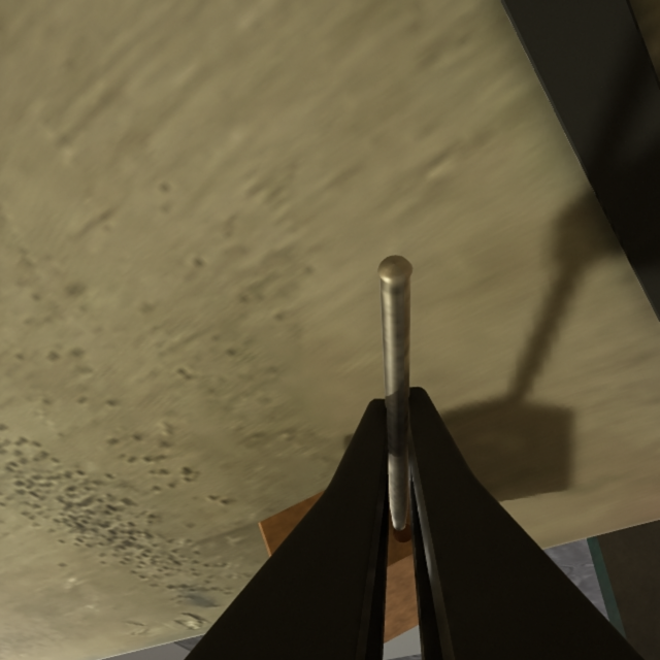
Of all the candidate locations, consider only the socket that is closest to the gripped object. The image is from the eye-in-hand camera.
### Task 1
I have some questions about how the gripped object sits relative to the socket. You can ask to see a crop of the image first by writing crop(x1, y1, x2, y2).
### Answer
crop(340, 440, 470, 570)
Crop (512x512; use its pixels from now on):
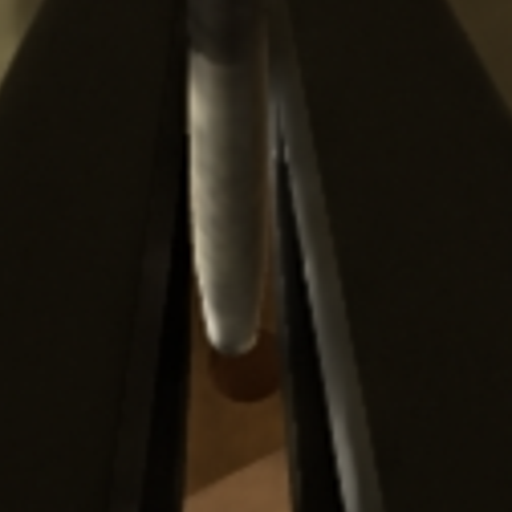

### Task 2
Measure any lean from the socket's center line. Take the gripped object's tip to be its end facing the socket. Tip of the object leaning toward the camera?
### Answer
No
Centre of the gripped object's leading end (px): [232, 332]
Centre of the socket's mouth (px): [248, 364]
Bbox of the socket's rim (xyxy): [206, 327, 289, 403]
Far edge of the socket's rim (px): [237, 328]
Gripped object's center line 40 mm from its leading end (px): [227, 41]
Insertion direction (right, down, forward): [0.24, 0.75, 0.62]
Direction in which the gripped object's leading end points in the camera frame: [0.10, 0.65, 0.75]
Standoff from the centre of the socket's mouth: 4.0 mm
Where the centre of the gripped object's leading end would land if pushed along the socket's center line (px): [242, 363]
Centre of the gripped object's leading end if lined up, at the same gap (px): [238, 333]
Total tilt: 13°
